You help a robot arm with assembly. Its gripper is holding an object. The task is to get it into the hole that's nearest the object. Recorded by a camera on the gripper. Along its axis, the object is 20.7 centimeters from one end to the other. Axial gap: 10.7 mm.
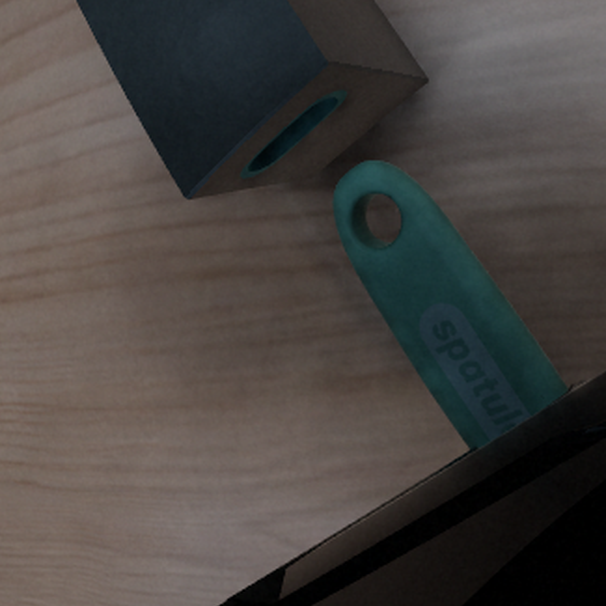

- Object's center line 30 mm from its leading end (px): (470, 347)
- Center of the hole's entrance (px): (292, 135)

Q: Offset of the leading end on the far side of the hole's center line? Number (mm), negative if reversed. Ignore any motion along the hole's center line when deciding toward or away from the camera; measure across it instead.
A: -4.4

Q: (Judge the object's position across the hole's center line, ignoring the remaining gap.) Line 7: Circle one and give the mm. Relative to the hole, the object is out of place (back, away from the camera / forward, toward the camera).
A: Forward, toward the camera, 4.4 mm

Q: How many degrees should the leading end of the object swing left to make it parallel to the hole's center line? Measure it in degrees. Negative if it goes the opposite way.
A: 1
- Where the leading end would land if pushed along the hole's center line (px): (312, 110)
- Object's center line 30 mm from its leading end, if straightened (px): (472, 346)
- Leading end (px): (351, 169)
